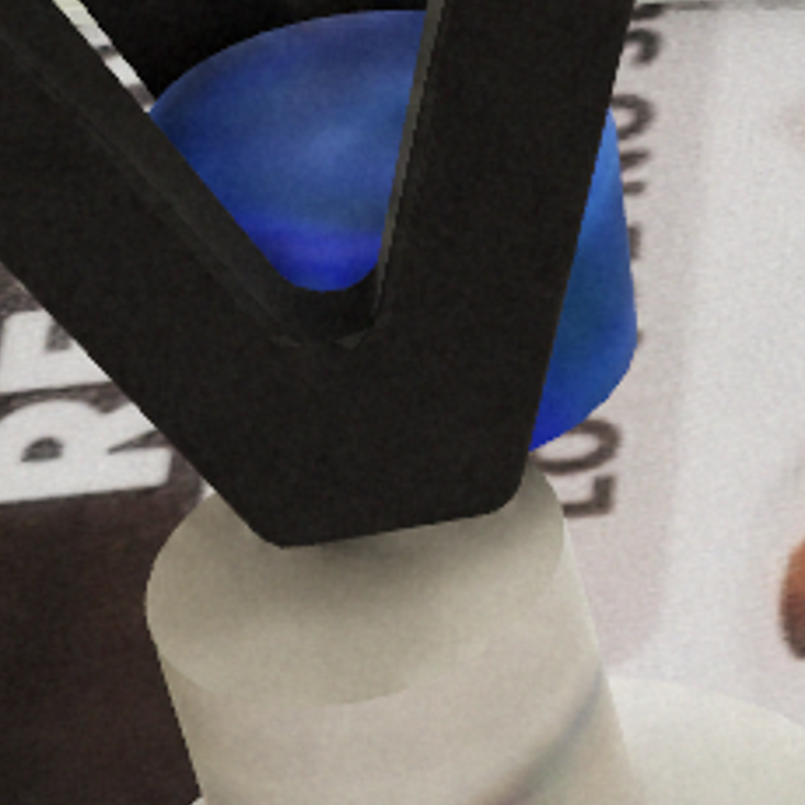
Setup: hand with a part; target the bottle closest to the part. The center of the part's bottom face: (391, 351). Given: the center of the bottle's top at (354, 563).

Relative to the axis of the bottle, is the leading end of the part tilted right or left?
left

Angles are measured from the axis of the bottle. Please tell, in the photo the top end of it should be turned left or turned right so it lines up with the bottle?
left
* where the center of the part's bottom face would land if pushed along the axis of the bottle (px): (409, 416)

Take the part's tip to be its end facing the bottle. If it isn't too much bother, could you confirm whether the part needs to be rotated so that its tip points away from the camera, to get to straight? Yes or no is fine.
Yes
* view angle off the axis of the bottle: 52°
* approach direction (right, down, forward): [0.20, 0.76, 0.61]
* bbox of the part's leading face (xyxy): [145, 221, 637, 489]
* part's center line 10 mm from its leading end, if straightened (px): (352, 214)

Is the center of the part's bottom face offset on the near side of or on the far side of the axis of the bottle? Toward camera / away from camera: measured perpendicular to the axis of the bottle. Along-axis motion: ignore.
far side

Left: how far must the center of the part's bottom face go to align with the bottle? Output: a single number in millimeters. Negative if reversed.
5

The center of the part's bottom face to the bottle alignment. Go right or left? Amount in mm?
5 mm left
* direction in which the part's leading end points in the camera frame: [0.10, 0.83, 0.55]
